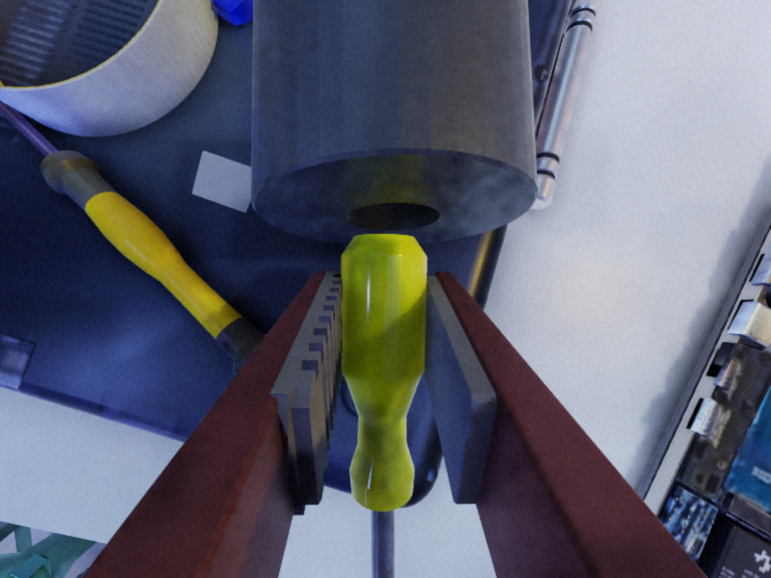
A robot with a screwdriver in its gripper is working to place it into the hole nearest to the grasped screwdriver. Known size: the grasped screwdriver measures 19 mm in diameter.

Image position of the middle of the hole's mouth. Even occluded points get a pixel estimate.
[393, 218]
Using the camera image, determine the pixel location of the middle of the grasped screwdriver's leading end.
[384, 236]
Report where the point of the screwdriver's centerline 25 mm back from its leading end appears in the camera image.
[383, 348]
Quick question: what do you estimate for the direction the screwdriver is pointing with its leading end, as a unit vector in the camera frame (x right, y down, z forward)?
[0.01, -1.00, -0.05]
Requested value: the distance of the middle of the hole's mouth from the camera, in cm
7.3 cm
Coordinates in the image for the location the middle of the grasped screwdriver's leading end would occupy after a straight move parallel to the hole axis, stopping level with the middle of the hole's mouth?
[383, 216]
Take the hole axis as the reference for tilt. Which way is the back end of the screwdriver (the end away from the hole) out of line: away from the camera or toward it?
Away from the camera
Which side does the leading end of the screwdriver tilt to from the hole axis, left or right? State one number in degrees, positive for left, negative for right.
-1.5
